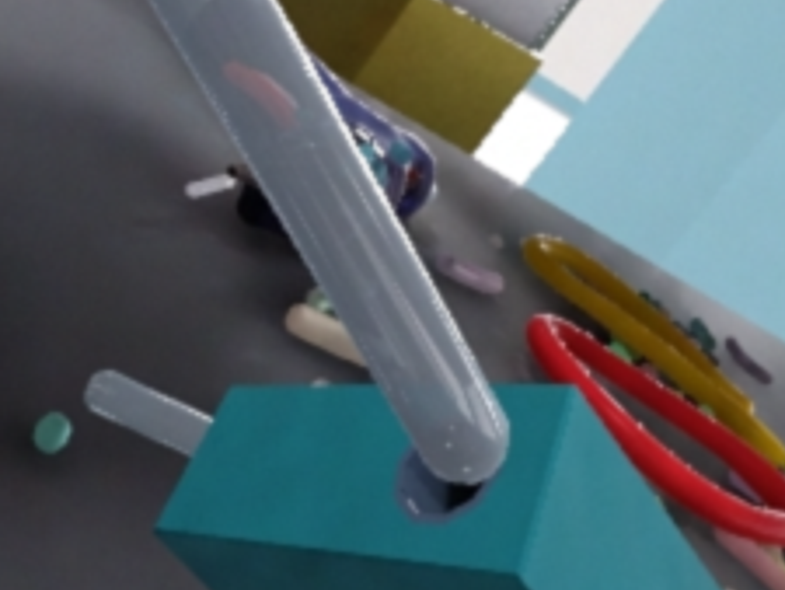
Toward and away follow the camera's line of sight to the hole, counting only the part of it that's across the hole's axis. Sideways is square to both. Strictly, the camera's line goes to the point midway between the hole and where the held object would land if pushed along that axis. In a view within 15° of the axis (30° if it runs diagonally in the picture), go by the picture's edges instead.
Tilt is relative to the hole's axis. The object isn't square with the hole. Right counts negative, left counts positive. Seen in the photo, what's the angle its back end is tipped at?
-7°
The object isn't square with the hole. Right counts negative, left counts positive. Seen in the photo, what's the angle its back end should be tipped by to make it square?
7°
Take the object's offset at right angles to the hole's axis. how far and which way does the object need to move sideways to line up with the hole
2.0 mm left
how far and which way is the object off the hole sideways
2.0 mm right
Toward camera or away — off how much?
2.7 mm toward the camera.
